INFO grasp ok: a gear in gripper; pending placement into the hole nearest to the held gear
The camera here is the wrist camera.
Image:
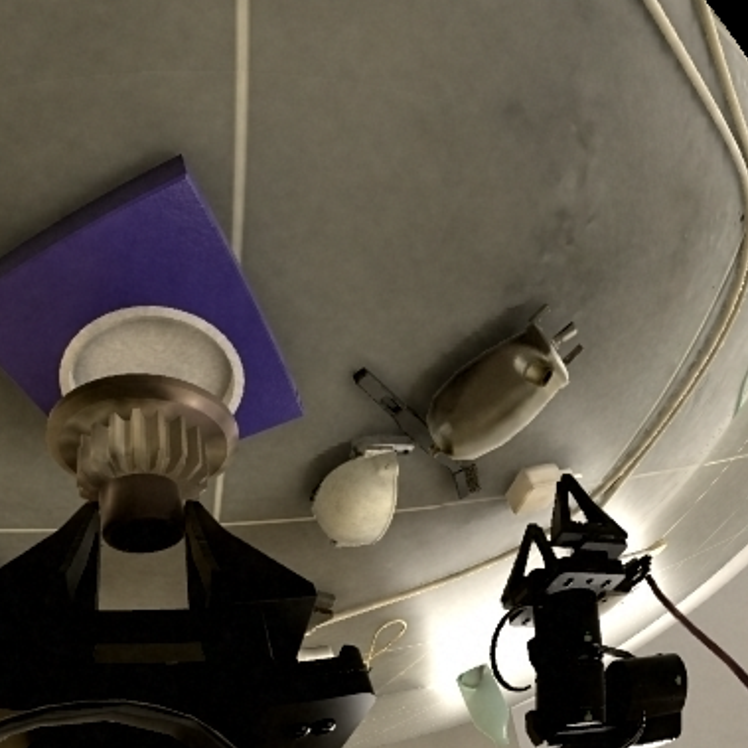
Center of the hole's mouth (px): (152,387)
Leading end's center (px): (143,436)
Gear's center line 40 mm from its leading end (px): (142,523)
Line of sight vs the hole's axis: 40°
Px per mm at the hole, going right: 2.1
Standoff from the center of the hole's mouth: 40.1 mm
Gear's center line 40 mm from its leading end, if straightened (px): (143,516)
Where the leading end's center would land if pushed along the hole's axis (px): (143,375)

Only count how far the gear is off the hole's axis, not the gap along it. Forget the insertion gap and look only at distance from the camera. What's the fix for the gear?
Move it away from the camera.

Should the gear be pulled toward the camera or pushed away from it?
pushed

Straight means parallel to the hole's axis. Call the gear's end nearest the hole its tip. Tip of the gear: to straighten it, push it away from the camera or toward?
Away

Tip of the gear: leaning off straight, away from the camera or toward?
Toward
